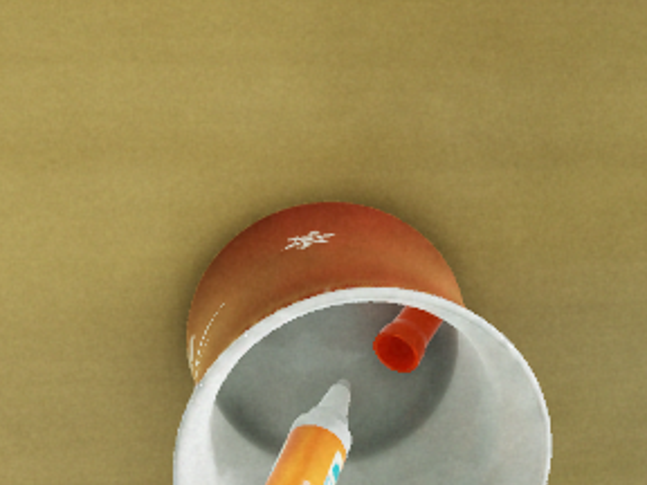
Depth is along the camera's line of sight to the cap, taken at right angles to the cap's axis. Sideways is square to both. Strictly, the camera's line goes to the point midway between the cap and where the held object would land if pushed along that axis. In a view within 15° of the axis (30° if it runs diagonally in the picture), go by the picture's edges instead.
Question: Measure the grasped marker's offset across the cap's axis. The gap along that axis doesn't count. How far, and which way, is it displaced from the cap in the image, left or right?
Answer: 6.7 mm left

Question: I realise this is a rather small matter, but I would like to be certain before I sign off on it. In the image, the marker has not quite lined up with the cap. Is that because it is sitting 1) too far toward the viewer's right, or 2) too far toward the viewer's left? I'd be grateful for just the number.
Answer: 2

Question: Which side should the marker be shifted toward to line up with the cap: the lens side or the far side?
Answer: the lens side

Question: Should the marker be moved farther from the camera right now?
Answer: No

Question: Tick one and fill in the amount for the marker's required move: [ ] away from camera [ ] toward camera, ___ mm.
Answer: Toward camera, 5.4 mm

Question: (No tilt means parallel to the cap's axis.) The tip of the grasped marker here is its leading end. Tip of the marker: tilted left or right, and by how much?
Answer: Left by 9°

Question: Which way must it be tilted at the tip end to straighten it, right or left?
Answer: right

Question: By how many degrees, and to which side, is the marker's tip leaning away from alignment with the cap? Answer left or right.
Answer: 9 degrees, left

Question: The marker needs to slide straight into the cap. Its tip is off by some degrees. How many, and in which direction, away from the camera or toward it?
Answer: 12 degrees, away from the camera.

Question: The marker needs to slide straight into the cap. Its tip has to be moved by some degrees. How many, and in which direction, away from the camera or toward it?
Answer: 12 degrees, toward the camera.
